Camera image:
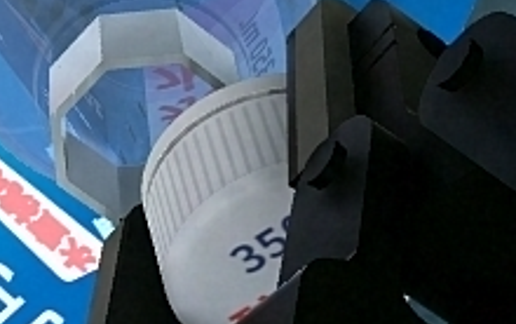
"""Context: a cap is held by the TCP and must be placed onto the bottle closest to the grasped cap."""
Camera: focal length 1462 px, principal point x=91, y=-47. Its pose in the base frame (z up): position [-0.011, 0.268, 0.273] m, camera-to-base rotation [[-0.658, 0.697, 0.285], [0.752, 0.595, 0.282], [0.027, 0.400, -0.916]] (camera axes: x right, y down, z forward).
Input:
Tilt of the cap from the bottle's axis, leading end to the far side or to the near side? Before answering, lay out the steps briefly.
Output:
Leading end at x=269, y=173
10 mm back along its center line: x=288, y=229
If it were straight, that would be at x=280, y=218
The difference has a component of 13.4 px to the far side
At about 6.9 px/mm, that's 13.4 / 6.9 = 1.9 mm
Its tail end leans asin(1.9 / 10) = 11° that way, so its leading end points to the near side
=> near side

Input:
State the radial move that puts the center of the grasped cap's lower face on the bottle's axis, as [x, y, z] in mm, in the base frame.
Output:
[9.7, -10.9, 0.0]

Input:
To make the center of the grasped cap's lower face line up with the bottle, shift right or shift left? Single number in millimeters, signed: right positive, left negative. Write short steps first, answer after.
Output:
Leading end at x=269, y=173, bottle at x=150, y=142
Gap along the axis ≈ 8.3 mm
Pushed straight on, it lands at x=260, y=139
Its miss has a component of 108.8 px right
Scale that way ≈ 7.57 px/mm
Offset = 108.8 / 7.57 = 14.4 mm
=> -14.4

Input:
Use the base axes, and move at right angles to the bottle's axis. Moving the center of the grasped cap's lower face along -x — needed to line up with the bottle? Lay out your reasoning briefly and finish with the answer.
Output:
Move right ≈ -14.4 mm, along [-0.79, 0.61, 0.00]
Move to the far side ≈ -2.7 mm, along [0.61, 0.79, 0.00]
x: -14.4 × -0.79 + -2.7 × 0.61 = 9.7 mm
=> no

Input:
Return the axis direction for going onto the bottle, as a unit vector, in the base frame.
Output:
[0.00, 0.00, -1.00]

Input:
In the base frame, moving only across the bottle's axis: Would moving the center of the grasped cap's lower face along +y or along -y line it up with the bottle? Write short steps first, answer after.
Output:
Move right ≈ -14.4 mm, along [-0.79, 0.61, 0.00]
Move to the far side ≈ -2.7 mm, along [0.61, 0.79, 0.00]
y: -14.4 × 0.61 + -2.7 × 0.79 = -10.9 mm
=> -y

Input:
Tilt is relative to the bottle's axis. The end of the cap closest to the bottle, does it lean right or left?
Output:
It leans left.

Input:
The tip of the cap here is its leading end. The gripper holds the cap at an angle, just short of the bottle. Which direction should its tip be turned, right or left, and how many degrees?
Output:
Right, 4 degrees

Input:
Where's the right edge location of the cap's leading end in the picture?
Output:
x=395, y=144

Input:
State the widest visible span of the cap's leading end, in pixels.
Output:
260 px

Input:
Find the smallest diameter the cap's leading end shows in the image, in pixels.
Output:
187 px

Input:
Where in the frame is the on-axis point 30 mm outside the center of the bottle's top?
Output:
x=167, y=279

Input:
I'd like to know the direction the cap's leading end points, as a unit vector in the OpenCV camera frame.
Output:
[-0.13, -0.55, 0.82]
